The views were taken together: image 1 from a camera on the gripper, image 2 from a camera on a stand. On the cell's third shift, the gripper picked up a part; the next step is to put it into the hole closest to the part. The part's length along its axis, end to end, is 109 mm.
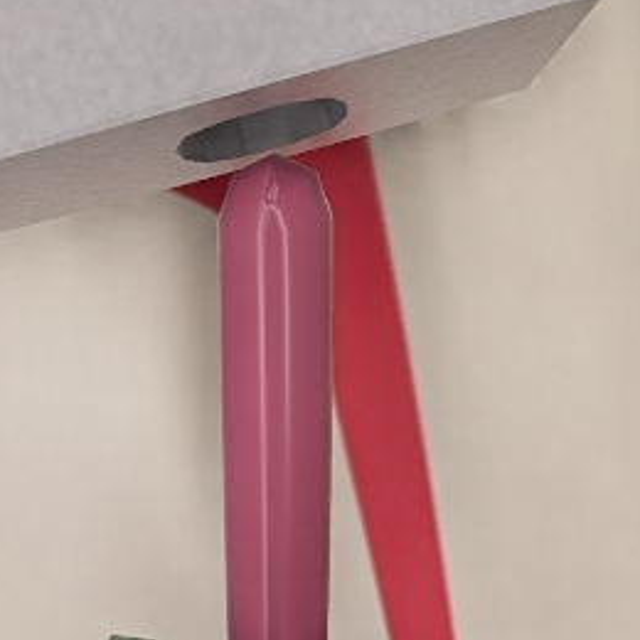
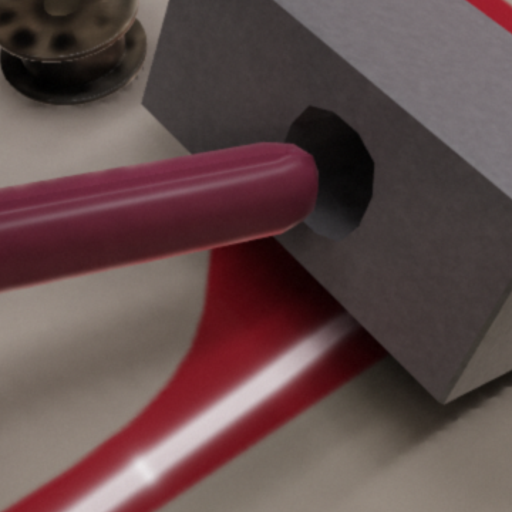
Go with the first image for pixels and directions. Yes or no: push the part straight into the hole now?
No. Tilt the part's back end 14 degrees right and 13 degrees closer to the camera, pivoting on its leading end. Then slide it straight in.
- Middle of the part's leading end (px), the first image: (275, 153)
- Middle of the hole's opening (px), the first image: (263, 133)
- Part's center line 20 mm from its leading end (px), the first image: (277, 375)
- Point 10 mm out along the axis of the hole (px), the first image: (293, 243)
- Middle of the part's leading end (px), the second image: (315, 179)
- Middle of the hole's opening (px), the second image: (324, 174)
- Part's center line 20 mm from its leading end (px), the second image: (158, 210)
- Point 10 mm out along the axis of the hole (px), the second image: (264, 188)
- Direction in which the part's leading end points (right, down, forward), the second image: [0.90, -0.21, 0.39]
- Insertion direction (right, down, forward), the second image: [0.71, -0.23, 0.67]
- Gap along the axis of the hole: 2.0 mm
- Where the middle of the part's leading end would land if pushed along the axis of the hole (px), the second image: (326, 176)
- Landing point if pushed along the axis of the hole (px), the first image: (269, 131)
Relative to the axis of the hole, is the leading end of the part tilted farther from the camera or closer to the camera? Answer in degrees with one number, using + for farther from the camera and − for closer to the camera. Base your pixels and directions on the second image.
-19
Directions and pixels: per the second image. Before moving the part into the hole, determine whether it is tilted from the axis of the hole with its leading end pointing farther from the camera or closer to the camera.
Closer
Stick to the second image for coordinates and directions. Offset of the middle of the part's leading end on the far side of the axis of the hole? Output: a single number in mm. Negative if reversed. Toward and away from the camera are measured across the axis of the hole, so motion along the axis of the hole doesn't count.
-0.3
